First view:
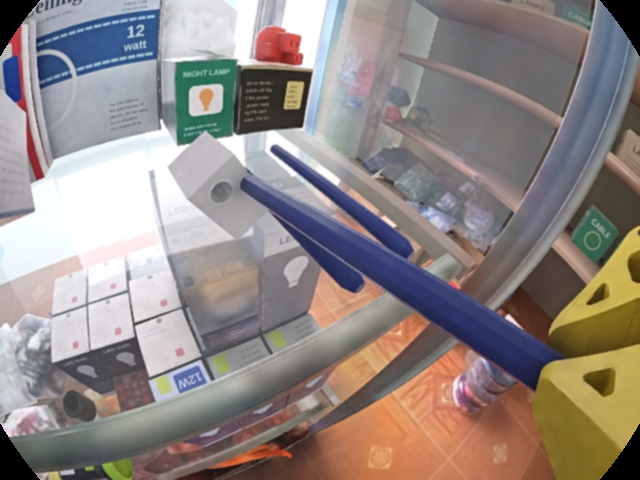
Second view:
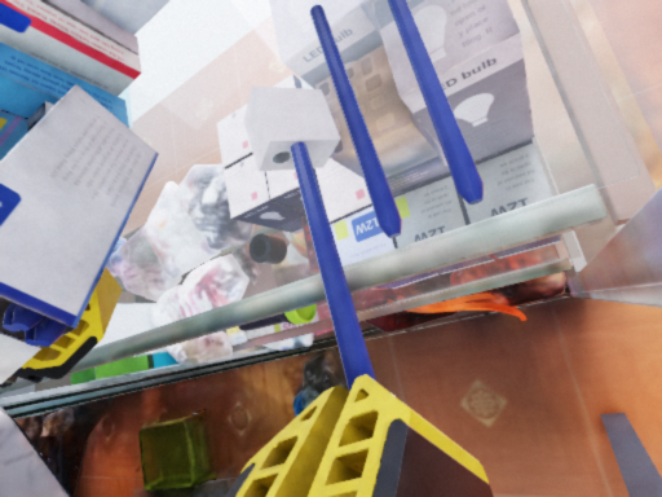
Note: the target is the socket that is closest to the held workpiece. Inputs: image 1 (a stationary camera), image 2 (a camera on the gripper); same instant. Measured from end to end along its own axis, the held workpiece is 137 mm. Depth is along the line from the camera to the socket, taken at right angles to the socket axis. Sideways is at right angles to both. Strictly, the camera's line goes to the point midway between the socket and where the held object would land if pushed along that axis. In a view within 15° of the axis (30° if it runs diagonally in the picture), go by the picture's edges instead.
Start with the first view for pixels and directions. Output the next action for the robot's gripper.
Tilt the held workpiece's tail end 6 degrees toward the bottom of the picture and 7 degrees to the far side, pivoting on its leading end. Move the held workpiece 9.8 mm toward the bottom of the picture and 5.3 mm to the near side. Then guide it straight in.
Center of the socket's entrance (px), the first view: (221, 192)
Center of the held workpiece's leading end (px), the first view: (248, 183)
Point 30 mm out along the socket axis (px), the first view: (262, 236)
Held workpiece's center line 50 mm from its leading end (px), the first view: (343, 242)
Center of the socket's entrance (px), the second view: (281, 157)
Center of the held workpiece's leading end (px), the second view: (298, 147)
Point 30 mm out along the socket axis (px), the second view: (299, 211)
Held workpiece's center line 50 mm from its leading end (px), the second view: (323, 239)
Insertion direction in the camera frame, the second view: [-0.31, -0.90, 0.30]
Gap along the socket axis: 2.0 mm
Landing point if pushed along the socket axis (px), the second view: (297, 144)
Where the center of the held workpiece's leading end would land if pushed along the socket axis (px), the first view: (246, 181)

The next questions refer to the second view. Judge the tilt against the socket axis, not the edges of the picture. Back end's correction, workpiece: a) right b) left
a

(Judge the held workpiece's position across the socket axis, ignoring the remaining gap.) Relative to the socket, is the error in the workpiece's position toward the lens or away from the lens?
Toward the lens
